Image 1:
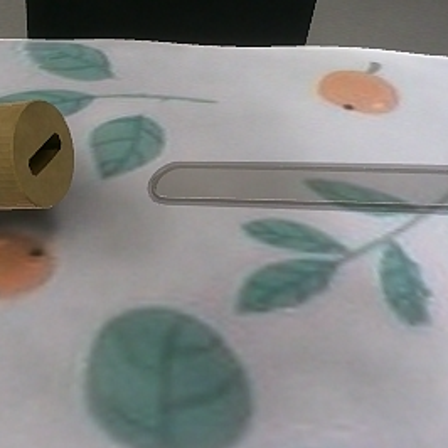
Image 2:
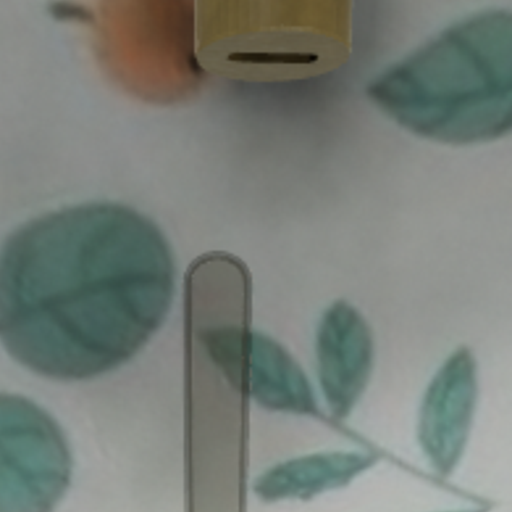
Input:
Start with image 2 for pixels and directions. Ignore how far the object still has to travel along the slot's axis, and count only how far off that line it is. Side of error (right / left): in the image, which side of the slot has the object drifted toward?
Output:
Left
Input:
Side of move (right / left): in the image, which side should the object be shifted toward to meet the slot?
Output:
Right
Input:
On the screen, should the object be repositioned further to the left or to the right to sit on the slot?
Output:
It should be repositioned further to the right.
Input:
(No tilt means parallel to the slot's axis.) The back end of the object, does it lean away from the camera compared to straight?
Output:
Yes
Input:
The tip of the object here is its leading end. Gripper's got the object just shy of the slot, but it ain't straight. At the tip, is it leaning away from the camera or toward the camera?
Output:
Toward
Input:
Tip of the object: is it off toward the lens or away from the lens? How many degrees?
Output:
Toward the lens, 5°
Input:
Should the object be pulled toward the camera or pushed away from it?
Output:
pulled
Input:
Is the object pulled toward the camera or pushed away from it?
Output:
pushed
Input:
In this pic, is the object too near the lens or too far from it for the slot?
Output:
Too far
